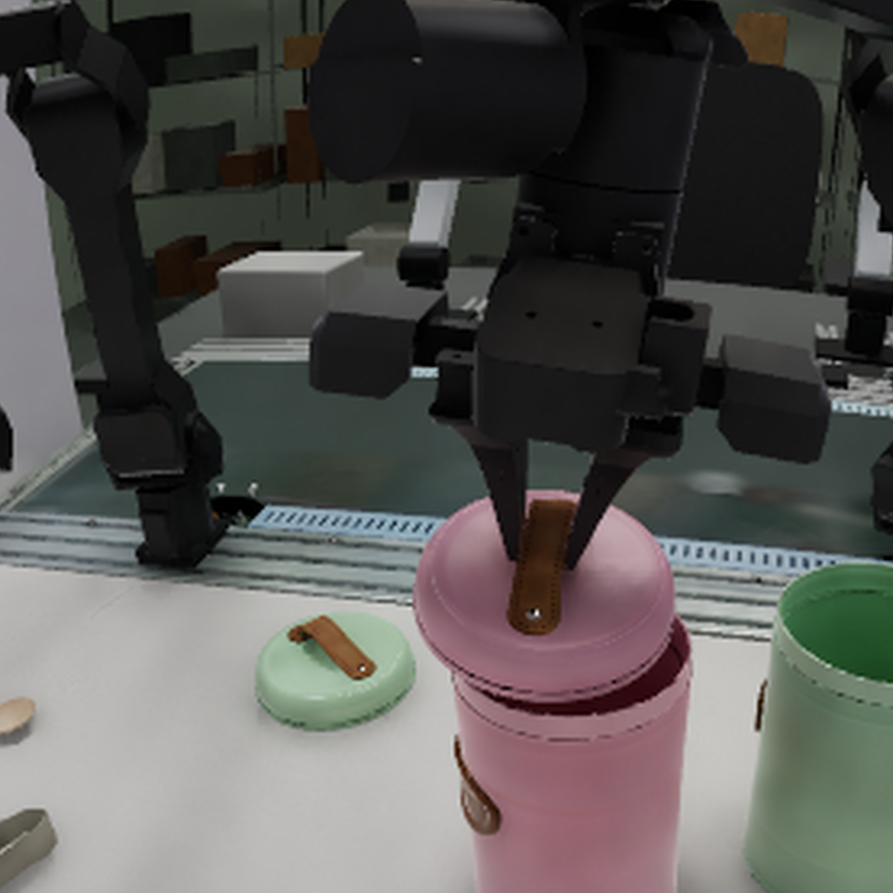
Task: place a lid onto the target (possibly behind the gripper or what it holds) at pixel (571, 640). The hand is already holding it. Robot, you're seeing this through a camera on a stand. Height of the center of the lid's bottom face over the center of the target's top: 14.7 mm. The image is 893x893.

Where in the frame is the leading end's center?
[544, 601]

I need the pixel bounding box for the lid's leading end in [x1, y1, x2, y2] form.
[413, 517, 673, 702]

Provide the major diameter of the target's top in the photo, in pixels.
241

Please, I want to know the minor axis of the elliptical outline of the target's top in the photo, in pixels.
141

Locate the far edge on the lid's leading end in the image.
[546, 517]

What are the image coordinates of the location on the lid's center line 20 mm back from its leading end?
[547, 566]

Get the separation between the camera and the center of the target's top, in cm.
42.2 cm

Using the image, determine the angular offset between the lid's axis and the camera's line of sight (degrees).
46

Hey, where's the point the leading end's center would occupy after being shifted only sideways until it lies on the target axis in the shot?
[571, 611]

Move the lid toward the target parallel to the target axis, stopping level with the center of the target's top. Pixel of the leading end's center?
[545, 629]

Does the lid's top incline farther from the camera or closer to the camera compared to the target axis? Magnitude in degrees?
11° closer

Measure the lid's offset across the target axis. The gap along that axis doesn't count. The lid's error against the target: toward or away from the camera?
Away

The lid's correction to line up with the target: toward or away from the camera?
Toward

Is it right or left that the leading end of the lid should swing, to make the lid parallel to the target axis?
right

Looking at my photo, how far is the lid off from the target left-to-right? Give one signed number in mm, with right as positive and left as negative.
-11.4 mm

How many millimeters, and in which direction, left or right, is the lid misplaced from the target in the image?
11.4 mm, left
